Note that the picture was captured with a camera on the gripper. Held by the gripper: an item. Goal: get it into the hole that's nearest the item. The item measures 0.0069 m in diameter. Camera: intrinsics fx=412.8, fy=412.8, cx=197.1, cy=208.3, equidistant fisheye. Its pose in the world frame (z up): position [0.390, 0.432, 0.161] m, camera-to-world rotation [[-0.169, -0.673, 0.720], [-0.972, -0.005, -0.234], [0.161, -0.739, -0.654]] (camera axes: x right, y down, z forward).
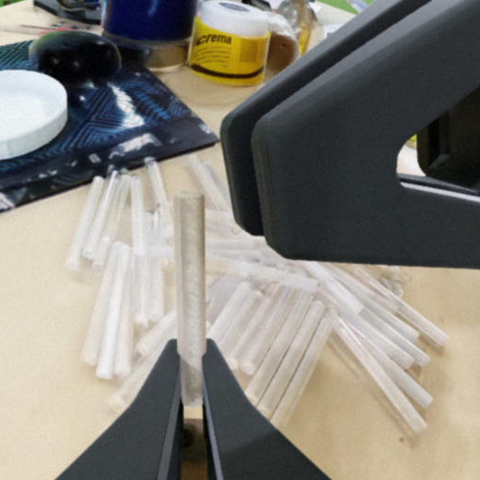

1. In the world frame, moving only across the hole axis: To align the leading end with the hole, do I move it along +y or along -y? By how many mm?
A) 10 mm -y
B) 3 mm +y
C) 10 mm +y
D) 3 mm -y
B
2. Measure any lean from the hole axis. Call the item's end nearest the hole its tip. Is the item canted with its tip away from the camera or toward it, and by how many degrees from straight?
Tip toward the camera, 4°
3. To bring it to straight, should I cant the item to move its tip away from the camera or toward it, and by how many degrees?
Tip away from the camera, 4°
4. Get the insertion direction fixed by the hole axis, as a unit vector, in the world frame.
[-0.43, -0.06, -0.90]
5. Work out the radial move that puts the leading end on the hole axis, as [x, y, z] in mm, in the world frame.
[0.2, 3.2, -0.3]
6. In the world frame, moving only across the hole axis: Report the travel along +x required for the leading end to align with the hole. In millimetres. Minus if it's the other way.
0
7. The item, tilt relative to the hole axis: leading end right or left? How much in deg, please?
right, 1 degree
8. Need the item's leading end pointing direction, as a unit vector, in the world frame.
[-0.49, -0.07, -0.87]
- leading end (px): (193, 399)
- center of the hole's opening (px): (181, 438)
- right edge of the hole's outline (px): (195, 438)
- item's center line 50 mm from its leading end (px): (188, 209)
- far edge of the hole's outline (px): (181, 428)
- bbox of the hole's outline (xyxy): [167, 428, 195, 448]
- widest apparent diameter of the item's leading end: 26 px
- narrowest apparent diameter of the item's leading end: 16 px
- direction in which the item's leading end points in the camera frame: [0.02, 0.97, 0.23]
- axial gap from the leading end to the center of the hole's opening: 15 mm
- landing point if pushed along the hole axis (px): (192, 437)
